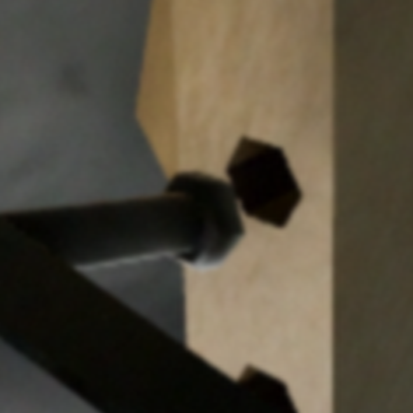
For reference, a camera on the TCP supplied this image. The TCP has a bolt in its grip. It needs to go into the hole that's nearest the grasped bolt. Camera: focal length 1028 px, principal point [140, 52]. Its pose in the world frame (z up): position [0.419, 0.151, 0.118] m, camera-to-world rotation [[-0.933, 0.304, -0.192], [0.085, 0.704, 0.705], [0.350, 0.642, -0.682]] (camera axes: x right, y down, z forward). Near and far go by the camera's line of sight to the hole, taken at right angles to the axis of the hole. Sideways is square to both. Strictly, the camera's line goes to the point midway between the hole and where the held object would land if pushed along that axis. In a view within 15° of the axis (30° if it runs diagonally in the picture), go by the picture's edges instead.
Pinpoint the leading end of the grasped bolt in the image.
[213, 217]
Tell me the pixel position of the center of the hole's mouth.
[262, 182]
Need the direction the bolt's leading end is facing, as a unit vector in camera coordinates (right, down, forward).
[0.74, 0.02, 0.68]
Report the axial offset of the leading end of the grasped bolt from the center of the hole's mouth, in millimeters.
11.5 mm
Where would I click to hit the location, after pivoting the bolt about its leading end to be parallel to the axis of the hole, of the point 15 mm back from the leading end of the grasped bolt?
[95, 277]
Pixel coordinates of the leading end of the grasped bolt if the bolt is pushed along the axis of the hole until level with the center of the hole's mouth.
[289, 178]
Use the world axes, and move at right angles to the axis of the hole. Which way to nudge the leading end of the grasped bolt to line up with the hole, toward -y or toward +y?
+y
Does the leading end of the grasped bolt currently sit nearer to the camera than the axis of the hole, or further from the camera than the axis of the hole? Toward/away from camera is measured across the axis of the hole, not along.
nearer
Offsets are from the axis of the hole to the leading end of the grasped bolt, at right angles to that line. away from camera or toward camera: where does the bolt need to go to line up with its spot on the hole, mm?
away from camera, 3.7 mm
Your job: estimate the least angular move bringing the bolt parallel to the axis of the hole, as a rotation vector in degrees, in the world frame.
[-7, -7, 11]
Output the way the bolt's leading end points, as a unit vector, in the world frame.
[-0.81, 0.55, -0.19]
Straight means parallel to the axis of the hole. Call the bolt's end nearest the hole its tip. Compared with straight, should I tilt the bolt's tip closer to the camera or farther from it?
Closer to the camera.
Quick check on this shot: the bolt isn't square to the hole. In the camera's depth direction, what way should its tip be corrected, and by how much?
Toward the camera, 7°
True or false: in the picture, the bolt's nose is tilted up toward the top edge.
False
